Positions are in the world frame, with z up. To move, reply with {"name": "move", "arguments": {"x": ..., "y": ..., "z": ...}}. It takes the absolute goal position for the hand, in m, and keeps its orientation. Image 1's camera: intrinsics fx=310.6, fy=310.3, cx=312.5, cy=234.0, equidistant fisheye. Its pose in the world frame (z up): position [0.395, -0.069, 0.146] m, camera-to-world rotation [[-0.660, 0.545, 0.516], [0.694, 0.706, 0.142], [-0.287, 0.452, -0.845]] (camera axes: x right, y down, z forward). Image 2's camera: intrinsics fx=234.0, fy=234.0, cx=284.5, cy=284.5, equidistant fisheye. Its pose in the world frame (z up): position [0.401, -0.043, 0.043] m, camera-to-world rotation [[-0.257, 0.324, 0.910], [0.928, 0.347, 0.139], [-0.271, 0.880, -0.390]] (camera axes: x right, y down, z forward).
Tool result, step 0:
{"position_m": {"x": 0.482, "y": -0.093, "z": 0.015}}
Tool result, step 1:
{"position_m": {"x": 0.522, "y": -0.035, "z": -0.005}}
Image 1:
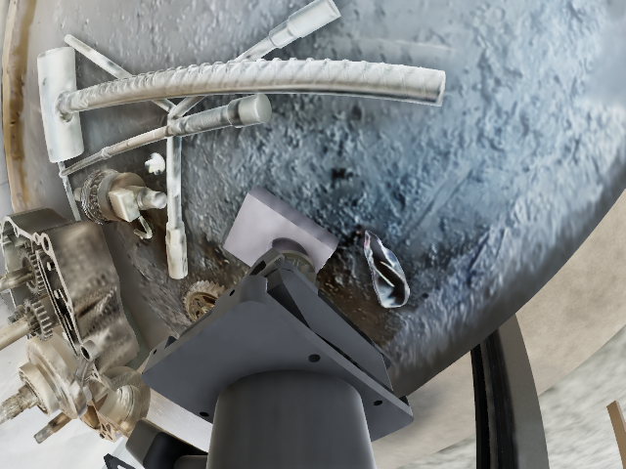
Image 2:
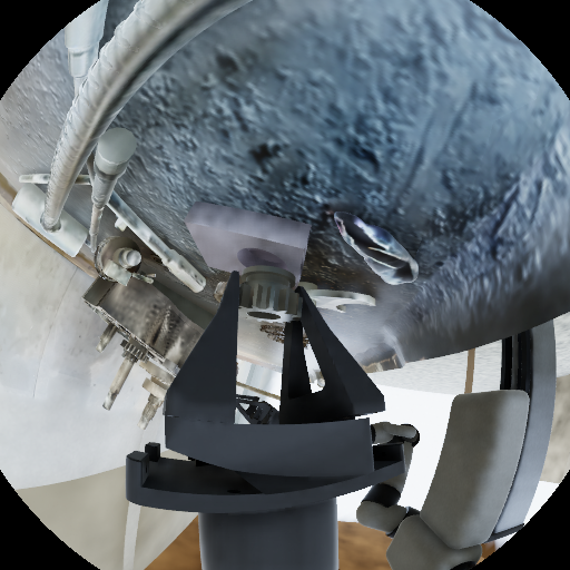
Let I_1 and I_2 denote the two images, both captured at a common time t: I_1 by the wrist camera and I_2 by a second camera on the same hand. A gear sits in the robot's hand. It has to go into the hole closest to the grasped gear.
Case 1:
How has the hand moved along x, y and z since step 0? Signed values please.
{"x": 0.040, "y": 0.058, "z": -0.020}

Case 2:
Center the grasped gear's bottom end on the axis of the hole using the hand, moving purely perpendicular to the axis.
{"name": "move", "arguments": {"x": 0.526, "y": -0.041, "z": -0.005}}
